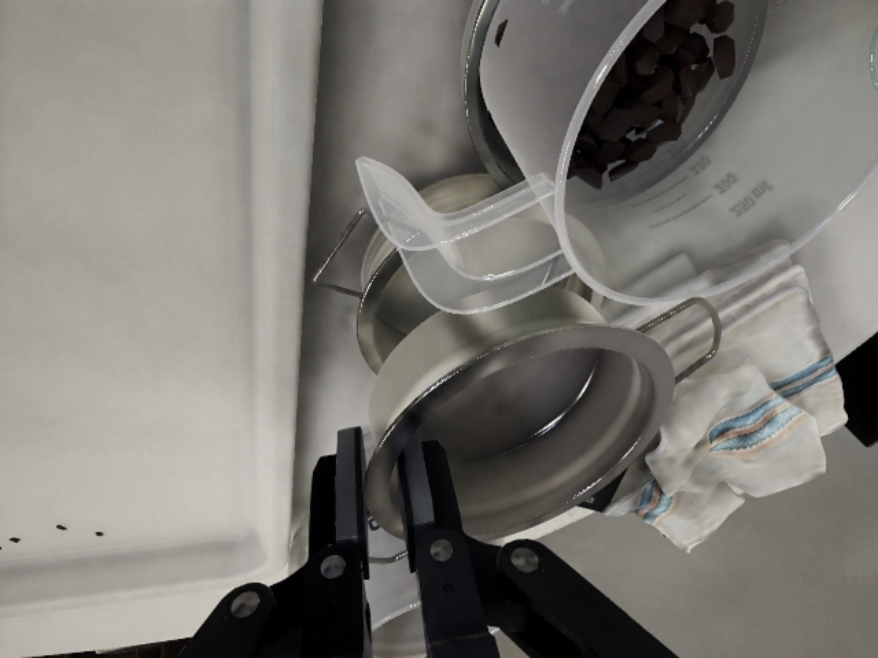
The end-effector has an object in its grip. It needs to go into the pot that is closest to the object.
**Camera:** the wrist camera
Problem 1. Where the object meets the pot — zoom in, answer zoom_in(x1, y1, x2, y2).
zoom_in(250, 140, 750, 640)
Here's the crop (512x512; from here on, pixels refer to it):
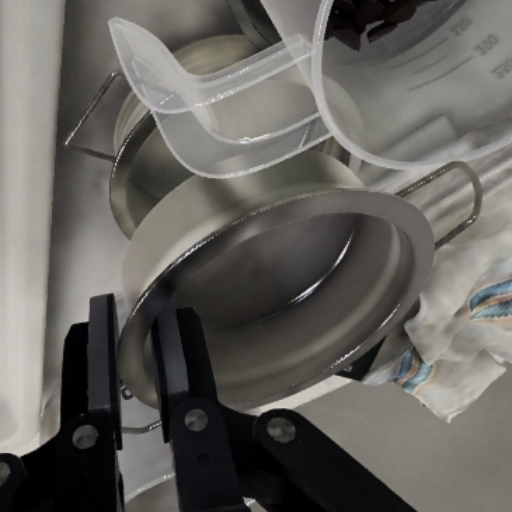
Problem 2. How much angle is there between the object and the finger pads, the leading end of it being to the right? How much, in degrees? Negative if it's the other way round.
-9
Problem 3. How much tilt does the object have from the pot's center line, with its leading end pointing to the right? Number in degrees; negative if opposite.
-5
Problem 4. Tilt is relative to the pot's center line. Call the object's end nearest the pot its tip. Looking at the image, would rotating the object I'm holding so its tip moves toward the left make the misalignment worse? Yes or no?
Yes
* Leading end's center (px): [245, 250]
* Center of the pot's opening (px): [241, 182]
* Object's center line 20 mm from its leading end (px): [270, 296]
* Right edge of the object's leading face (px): [358, 193]
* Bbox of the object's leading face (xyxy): [121, 144, 359, 330]
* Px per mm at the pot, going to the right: 2.7
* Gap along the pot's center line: 30 mm
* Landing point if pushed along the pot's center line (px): [220, 189]
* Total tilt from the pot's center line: 5°
